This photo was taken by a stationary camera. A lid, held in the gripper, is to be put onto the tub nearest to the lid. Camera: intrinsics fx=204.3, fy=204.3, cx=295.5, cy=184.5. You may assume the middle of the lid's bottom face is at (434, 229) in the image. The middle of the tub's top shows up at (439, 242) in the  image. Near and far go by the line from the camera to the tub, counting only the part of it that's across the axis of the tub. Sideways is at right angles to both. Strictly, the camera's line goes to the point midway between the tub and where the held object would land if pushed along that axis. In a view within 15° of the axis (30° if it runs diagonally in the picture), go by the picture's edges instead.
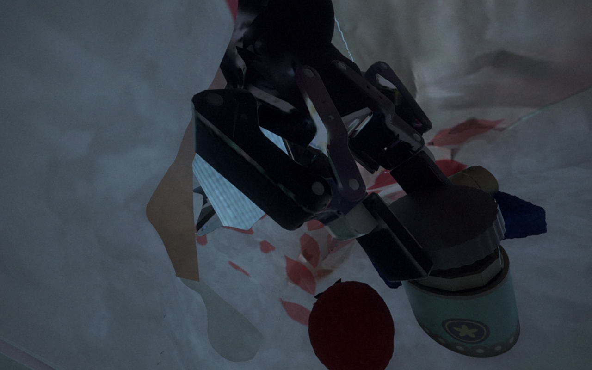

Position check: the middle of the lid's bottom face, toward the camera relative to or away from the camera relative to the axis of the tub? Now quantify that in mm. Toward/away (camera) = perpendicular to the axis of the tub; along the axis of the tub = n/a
0.4 mm away
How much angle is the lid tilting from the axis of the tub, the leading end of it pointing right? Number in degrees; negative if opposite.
6
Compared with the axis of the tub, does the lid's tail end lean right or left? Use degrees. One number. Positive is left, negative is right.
6
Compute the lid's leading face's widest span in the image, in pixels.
123
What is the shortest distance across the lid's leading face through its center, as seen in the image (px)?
69
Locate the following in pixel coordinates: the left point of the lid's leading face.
(383, 239)
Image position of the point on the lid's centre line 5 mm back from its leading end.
(430, 221)
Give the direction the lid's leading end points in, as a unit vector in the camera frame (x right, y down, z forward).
[0.51, 0.83, 0.23]
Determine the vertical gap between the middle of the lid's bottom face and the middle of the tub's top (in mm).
7.7
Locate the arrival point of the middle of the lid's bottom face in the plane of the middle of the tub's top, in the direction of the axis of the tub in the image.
(438, 241)
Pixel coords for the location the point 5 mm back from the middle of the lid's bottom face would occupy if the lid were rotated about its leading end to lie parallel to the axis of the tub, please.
(432, 221)
